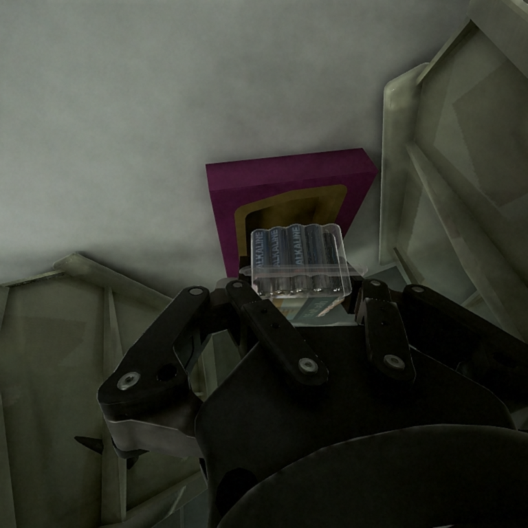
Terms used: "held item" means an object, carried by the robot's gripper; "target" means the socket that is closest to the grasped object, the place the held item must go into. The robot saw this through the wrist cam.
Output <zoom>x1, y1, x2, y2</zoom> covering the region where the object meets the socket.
<zoom>190, 150, 390, 350</zoom>
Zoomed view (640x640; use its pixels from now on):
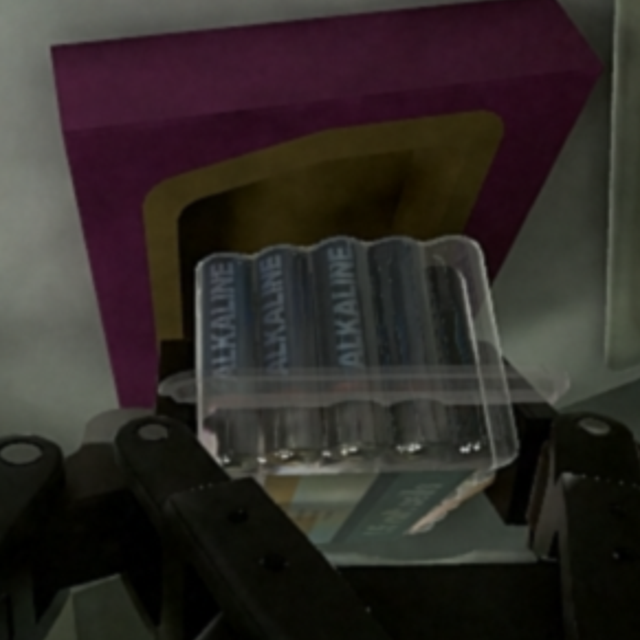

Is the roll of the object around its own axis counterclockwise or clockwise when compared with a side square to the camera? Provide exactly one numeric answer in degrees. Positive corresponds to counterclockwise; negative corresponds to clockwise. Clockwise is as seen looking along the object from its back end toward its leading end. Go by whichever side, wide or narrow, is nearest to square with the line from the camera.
-9

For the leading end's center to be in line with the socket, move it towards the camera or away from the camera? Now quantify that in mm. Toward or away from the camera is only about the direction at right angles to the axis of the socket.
Away, 0.9 mm

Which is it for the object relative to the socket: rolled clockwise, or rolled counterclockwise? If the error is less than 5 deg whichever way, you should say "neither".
neither

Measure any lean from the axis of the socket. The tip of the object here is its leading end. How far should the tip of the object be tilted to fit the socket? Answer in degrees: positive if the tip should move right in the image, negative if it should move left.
-12°

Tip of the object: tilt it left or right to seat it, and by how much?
Left by 12°

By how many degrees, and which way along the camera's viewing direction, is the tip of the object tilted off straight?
4° toward the camera

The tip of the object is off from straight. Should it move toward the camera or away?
away
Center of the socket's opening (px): [307, 274]
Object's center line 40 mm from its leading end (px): [334, 490]
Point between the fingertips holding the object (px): [318, 377]
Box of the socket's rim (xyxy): [178, 148, 460, 369]
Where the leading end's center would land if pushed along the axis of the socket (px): [306, 272]
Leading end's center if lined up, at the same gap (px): [321, 317]
